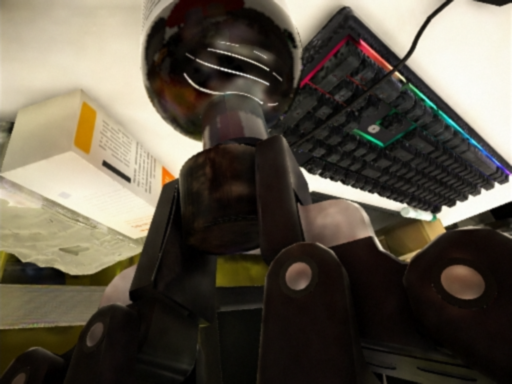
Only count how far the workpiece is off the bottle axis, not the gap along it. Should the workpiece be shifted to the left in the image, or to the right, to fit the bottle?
It should be shifted to the right.

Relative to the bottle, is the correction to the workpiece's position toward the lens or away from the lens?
Away from the lens
